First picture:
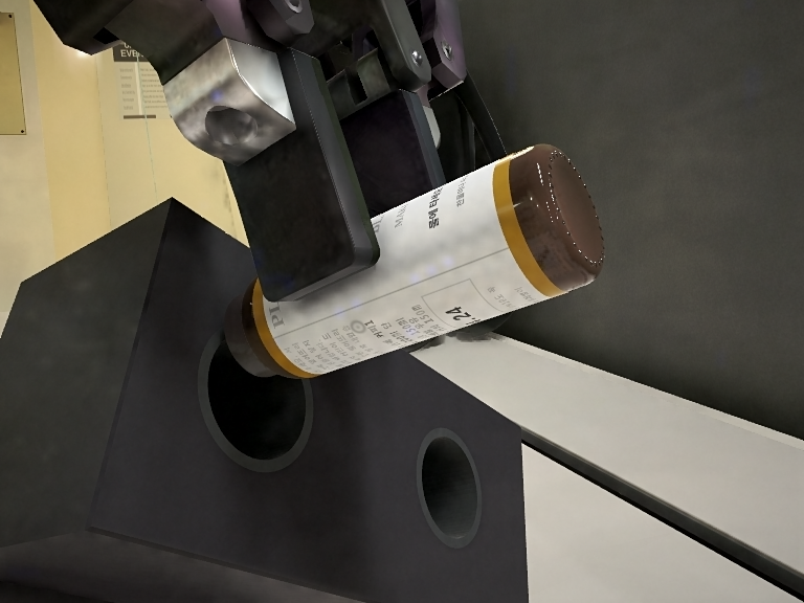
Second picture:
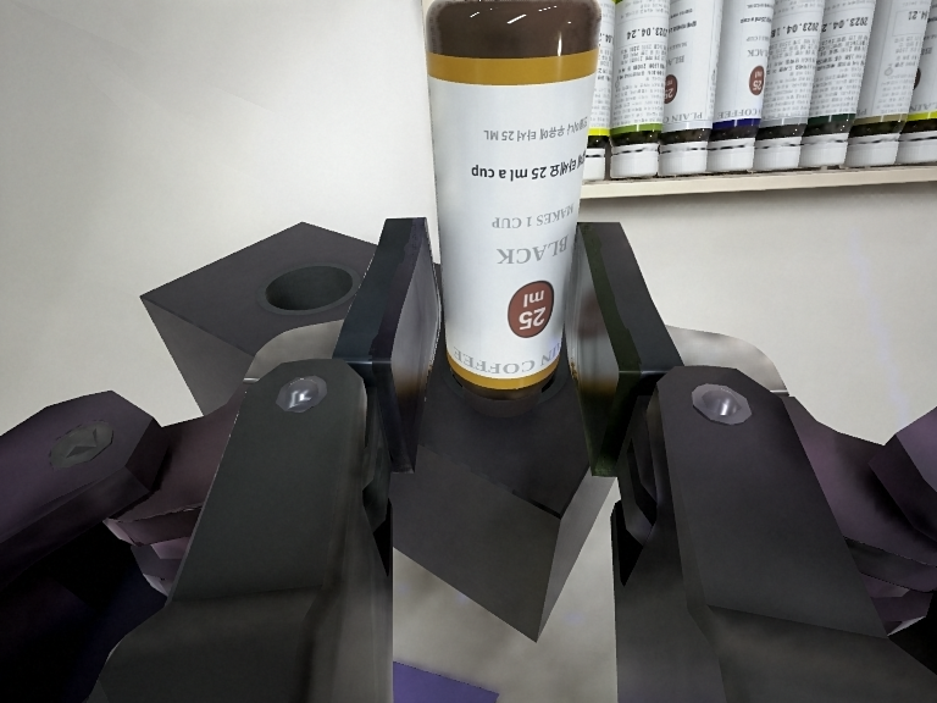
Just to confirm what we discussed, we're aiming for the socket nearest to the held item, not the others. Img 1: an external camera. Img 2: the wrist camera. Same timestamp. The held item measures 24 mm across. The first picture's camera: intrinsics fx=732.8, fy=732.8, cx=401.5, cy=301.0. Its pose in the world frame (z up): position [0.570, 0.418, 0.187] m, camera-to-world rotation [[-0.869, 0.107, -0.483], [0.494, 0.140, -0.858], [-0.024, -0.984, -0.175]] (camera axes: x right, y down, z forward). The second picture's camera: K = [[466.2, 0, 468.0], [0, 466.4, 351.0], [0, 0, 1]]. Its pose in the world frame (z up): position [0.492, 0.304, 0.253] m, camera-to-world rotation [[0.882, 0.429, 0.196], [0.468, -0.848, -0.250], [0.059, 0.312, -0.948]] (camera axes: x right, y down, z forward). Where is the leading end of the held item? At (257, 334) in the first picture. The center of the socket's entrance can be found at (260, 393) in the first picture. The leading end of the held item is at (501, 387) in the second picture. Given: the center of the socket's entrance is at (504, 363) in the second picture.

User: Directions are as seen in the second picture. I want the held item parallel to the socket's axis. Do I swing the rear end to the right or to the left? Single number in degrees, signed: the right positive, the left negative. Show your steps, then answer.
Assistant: Leading end at (501, 387)
50 mm back along its center line: (507, 165)
If it were straight, that would be at (510, 163)
The difference has a component of 3.0 px to the left
At about 6.19 px/mm, that's 3.0 / 6.19 = 0.5 mm
Its rear end leans asin(0.5 / 50) = 1° that way, so its leading end points to the right
Answer: 1

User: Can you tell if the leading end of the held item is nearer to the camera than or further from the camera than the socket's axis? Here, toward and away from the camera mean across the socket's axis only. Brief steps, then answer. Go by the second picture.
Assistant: The second picture: leading end at (501, 387), socket at (504, 363)
The first picture: leading end at (257, 334), socket at (260, 393)
Let g be the gap along the axis, d the offset away from the second picture's camera, and s the offset to the right in the second picture
s ≈ -0.3 mm
In the second picture it looks -5.6 mm out along the axis: 0.76 g + 0.65 d = -5.6
In the first picture it looks -11.8 mm across the axis (down is positive): 1.0 d - 0.09 s = -11.8
Solving: g = 2.7 mm, d = -11.8 mm
Answer: Nearer

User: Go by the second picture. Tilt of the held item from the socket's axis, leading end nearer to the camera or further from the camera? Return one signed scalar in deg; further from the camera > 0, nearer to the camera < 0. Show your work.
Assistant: Leading end at (501, 387)
50 mm back along its center line: (507, 165)
If it were straight, that would be at (510, 163)
The difference has a component of 1.6 px nearer to the camera
At about 1.96 px/mm, that's 1.6 / 1.96 = 0.8 mm
Its rear end leans asin(0.8 / 50) = 1° that way, so its leading end points further from the camera
Answer: 1
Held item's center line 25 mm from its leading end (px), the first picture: (349, 298)
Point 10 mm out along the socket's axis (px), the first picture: (295, 382)
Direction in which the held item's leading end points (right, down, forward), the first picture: [-0.80, 0.30, 0.52]
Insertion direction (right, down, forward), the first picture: [-0.80, 0.28, 0.53]
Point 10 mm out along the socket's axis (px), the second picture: (505, 331)
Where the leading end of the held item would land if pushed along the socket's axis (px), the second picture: (501, 396)
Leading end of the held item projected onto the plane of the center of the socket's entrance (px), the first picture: (248, 338)

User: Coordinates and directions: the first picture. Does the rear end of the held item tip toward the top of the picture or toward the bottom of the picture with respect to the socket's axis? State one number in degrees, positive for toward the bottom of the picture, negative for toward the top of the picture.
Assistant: -1

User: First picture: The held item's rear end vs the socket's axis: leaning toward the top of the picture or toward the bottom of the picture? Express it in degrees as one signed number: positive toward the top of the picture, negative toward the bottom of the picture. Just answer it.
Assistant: 1

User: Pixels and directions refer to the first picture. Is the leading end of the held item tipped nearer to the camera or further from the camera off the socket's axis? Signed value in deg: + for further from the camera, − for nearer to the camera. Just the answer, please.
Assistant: -1

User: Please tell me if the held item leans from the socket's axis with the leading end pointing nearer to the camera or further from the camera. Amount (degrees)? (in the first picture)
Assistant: 1° nearer
